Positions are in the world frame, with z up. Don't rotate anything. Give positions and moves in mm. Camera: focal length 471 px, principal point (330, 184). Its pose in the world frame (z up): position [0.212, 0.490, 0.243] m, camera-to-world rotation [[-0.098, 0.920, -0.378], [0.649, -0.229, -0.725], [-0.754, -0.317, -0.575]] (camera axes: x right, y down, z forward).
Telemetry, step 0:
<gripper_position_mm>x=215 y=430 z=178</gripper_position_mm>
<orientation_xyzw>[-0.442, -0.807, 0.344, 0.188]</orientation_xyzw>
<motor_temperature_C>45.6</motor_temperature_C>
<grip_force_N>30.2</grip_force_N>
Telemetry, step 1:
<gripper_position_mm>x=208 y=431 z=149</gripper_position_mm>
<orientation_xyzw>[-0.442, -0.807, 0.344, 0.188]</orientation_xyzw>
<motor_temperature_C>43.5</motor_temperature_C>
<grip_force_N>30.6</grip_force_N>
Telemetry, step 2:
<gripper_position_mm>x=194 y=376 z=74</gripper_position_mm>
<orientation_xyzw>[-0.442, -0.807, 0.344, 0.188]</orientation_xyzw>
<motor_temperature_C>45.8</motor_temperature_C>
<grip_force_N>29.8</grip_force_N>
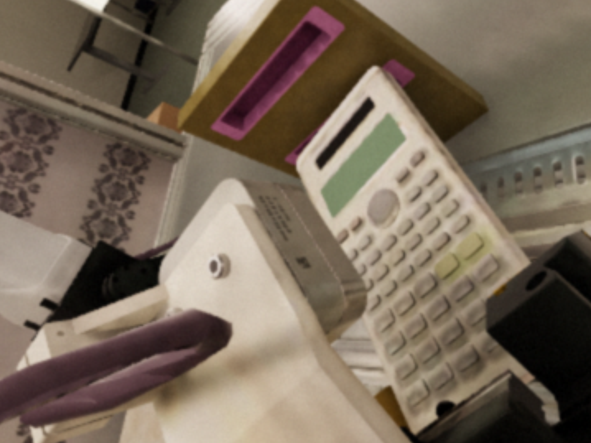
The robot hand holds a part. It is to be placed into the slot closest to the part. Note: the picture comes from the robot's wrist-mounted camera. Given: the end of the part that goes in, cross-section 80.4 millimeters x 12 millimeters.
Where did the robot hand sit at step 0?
x=215 y=430 z=178

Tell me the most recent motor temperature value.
45.8 C
